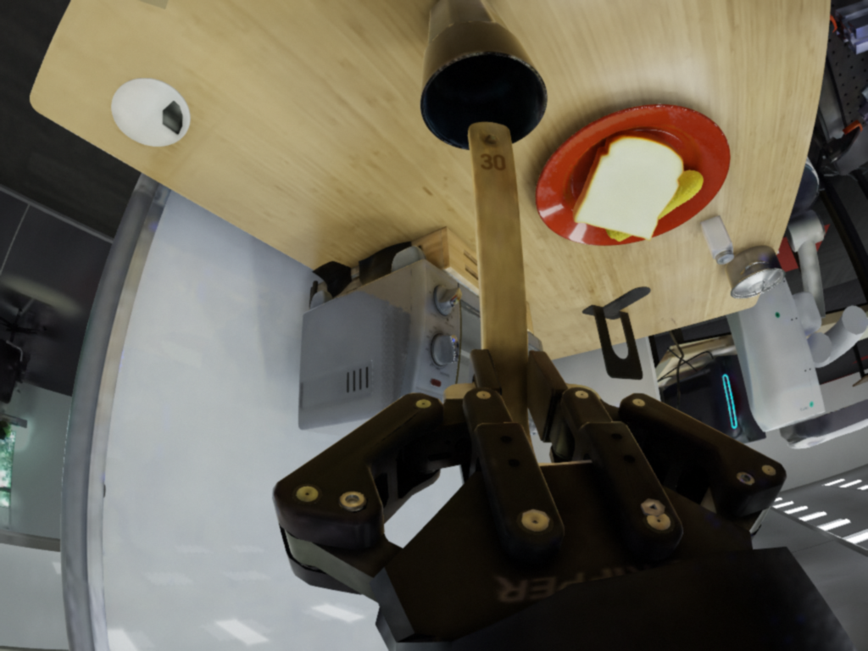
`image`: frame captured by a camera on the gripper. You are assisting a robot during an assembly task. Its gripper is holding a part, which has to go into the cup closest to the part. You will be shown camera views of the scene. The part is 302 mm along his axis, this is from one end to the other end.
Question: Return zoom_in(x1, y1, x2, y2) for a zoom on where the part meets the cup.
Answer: zoom_in(320, 0, 610, 290)
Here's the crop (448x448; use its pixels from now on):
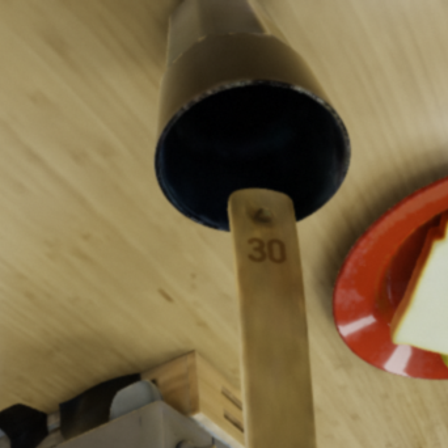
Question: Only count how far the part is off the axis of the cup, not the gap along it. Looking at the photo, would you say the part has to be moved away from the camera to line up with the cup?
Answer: No
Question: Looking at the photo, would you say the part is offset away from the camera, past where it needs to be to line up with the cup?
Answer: Yes
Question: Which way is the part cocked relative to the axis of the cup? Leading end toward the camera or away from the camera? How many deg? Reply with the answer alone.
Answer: Toward, 3°
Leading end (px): [258, 194]
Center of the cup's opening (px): [254, 163]
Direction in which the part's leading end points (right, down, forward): [0.01, -0.94, 0.33]
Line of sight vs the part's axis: 43°
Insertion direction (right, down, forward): [-0.05, -0.92, 0.40]
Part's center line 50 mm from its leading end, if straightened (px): [277, 288]
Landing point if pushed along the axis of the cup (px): [254, 177]
